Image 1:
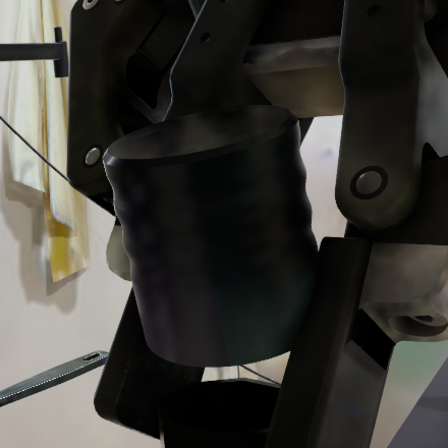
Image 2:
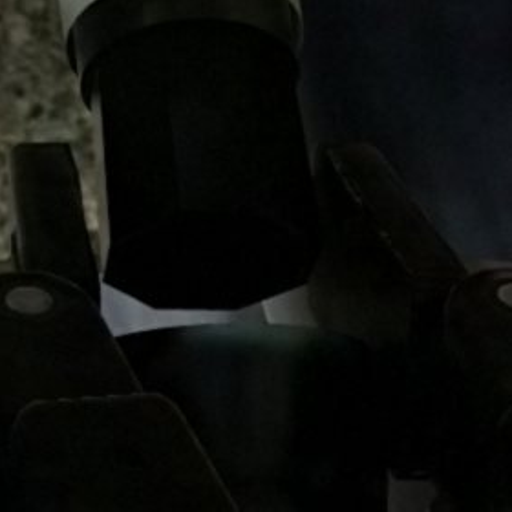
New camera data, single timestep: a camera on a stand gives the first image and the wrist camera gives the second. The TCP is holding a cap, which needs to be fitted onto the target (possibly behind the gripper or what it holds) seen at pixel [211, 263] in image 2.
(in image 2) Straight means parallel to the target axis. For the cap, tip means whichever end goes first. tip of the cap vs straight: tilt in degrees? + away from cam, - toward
-11°
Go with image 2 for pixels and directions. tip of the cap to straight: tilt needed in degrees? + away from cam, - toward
+11°
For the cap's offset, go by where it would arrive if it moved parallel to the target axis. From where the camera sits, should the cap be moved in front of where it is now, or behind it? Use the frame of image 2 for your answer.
behind
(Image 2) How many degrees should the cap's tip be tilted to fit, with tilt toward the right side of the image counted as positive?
-2°
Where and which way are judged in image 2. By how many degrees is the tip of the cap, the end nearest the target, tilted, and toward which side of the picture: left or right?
2° to the right
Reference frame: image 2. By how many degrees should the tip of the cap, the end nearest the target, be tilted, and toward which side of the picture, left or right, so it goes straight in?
2° to the left
